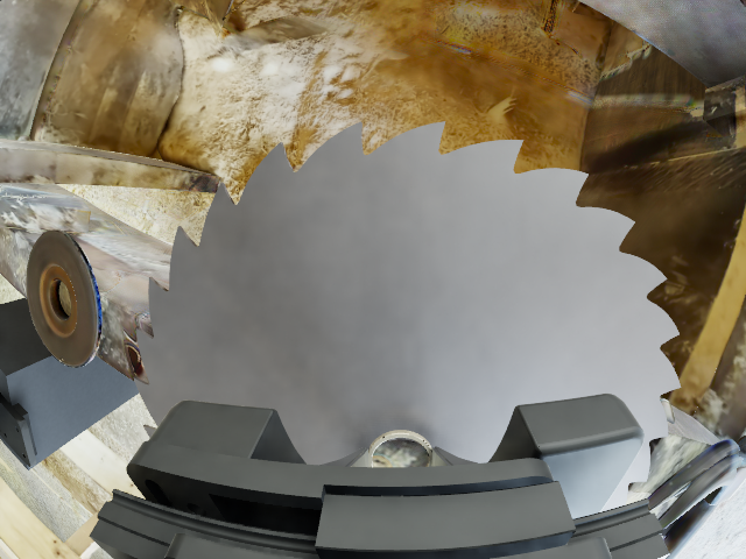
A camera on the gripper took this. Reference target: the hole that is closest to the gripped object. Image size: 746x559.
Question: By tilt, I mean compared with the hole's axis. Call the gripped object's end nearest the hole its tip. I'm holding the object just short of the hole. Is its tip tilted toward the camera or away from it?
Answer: Away from the camera.
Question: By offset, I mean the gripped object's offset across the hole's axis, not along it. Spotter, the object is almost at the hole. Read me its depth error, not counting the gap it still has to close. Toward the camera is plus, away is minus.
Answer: +8.0 mm
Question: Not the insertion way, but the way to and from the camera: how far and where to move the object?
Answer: 8.0 mm farther from the camera
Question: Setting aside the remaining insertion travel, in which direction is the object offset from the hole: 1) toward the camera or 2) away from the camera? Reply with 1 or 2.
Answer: 1
